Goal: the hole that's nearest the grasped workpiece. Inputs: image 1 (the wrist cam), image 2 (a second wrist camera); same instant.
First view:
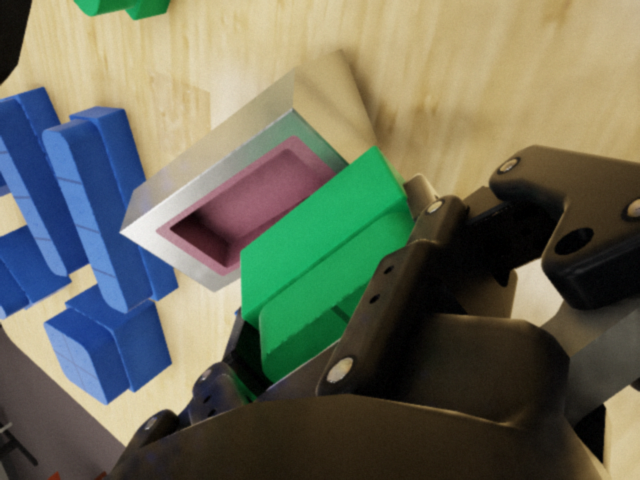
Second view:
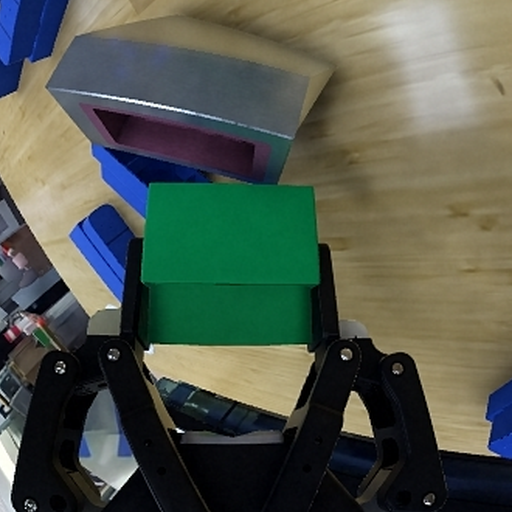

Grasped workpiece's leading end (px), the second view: [230, 199]

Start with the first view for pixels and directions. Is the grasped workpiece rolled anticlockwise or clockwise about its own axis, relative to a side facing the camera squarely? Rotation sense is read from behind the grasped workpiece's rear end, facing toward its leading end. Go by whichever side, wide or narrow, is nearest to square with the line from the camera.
Anticlockwise
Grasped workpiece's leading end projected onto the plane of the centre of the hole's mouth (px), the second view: [239, 172]
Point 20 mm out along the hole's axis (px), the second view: [157, 188]
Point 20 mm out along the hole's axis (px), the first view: [249, 253]

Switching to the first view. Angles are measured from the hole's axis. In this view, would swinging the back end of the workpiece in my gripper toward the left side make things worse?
No

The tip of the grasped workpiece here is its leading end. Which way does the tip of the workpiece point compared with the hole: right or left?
Left
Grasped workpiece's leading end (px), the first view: [331, 228]
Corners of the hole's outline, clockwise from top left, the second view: [91, 108], [255, 144], [251, 176], [116, 143]
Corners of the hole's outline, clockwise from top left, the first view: [168, 228], [287, 147], [344, 199], [226, 268]

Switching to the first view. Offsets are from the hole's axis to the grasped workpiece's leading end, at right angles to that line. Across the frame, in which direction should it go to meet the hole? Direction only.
left

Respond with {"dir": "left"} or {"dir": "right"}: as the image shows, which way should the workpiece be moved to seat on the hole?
{"dir": "left"}
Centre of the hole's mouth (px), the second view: [174, 142]

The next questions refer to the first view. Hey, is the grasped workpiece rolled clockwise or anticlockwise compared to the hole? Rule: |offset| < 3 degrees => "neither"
neither

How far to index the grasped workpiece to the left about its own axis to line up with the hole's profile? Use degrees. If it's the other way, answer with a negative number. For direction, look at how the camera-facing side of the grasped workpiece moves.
1
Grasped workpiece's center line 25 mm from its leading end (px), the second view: [230, 258]

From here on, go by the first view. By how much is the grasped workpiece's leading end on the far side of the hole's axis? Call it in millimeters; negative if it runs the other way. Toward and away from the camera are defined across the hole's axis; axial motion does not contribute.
-8

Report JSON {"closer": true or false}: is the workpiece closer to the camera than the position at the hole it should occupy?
{"closer": true}
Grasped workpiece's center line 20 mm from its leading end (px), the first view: [340, 258]

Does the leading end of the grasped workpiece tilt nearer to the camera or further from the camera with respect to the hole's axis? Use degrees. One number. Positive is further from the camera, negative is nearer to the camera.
16

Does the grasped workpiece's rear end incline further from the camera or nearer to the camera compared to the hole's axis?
Nearer
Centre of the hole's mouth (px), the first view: [253, 214]
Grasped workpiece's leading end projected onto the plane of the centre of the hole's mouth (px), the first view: [330, 204]

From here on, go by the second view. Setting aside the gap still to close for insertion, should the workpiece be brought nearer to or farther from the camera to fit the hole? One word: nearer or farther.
nearer
